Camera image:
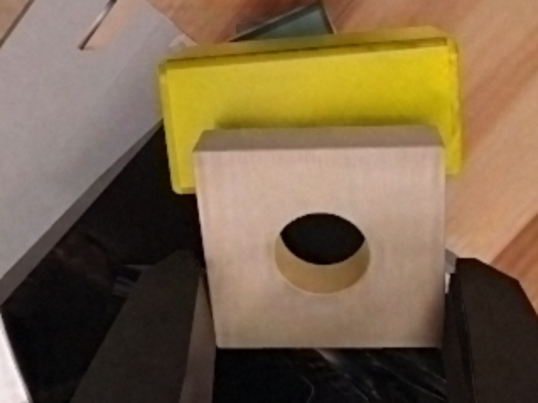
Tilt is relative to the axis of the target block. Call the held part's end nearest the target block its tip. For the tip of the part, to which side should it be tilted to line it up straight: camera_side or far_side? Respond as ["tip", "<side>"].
["tip", "far_side"]
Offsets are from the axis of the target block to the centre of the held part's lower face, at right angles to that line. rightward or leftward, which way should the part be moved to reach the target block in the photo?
leftward
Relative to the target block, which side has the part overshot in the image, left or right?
Right
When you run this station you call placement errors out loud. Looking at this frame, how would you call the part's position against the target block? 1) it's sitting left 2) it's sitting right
2
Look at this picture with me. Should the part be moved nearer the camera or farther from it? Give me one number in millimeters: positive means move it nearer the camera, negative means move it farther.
+20 mm
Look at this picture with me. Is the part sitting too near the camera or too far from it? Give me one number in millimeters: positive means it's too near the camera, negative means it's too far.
-20 mm
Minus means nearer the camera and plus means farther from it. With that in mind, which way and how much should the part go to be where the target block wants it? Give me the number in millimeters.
-20 mm
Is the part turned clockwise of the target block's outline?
Yes.
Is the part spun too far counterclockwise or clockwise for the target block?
Clockwise
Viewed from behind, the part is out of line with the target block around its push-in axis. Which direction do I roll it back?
Counterclockwise
